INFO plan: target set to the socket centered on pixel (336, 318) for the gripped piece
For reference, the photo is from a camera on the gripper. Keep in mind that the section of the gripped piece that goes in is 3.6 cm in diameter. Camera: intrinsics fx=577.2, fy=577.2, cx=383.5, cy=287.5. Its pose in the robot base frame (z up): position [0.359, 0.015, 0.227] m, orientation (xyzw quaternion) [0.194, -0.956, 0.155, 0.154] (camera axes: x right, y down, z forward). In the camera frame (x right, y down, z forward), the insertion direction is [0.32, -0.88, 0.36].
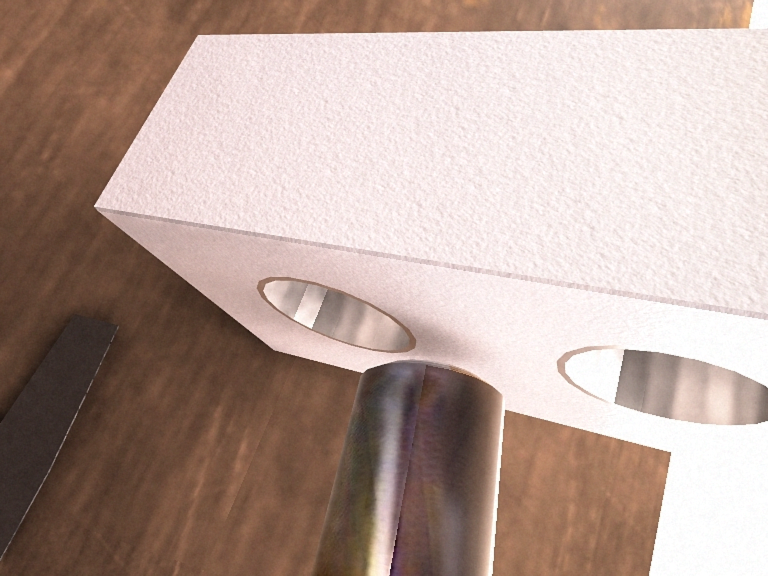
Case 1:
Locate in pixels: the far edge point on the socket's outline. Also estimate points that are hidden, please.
(335, 338)
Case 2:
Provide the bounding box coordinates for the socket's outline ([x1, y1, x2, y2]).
[263, 280, 409, 350]
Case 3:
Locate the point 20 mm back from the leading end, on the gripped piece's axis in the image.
(419, 463)
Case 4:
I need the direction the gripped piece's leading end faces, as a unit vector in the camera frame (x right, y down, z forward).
[0.19, -0.87, 0.46]
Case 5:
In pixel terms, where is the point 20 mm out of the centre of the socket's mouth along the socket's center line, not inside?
(308, 388)
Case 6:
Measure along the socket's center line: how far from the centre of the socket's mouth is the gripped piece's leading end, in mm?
9 mm
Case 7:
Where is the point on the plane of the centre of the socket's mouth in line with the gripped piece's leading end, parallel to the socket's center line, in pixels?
(444, 345)
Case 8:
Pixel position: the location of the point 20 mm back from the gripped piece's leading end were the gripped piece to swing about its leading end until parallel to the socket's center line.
(407, 461)
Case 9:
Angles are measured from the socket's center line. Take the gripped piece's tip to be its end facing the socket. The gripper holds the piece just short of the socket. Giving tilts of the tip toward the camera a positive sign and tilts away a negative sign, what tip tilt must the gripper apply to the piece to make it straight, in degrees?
+7°
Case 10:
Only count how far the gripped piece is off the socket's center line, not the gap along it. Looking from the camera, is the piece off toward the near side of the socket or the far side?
Near side
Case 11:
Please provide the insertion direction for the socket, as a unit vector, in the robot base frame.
[0.00, -1.00, 0.00]
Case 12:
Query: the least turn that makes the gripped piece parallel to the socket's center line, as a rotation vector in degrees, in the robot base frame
[-8, 0, -5]
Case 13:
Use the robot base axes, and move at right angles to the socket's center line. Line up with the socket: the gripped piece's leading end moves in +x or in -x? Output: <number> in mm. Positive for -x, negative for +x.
-25
